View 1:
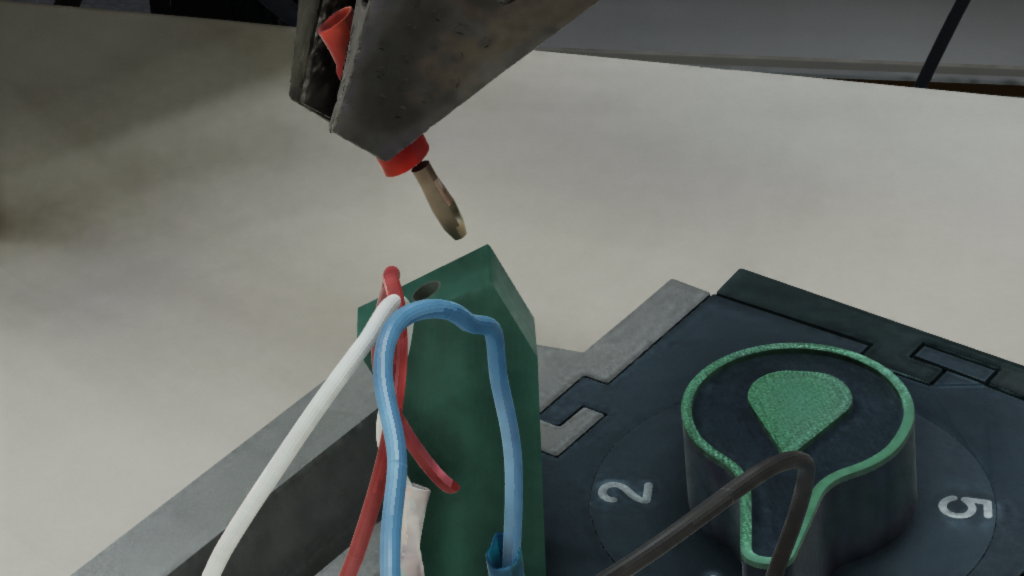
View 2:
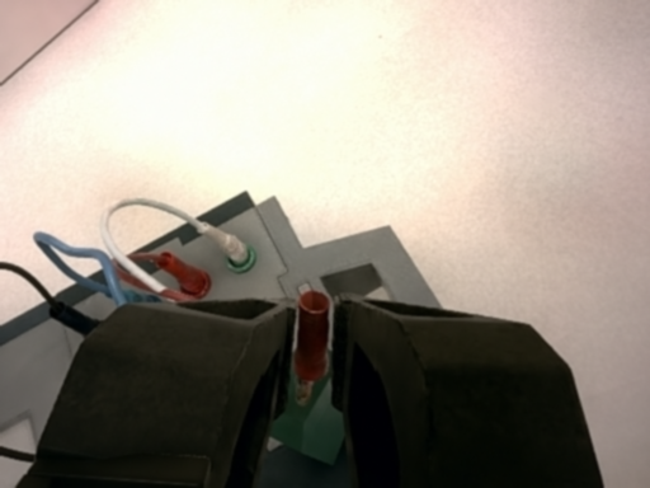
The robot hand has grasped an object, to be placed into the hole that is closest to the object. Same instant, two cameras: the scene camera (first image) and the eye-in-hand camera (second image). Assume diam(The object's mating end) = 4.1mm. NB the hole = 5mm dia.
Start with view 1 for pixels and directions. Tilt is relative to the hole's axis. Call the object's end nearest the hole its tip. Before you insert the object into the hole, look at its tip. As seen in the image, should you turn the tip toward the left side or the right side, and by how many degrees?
The right side, 3 degrees
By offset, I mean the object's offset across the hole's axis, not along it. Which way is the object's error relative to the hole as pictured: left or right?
Right
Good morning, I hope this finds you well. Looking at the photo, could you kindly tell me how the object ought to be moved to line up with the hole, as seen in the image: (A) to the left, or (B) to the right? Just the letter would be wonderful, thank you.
A
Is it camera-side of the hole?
No.
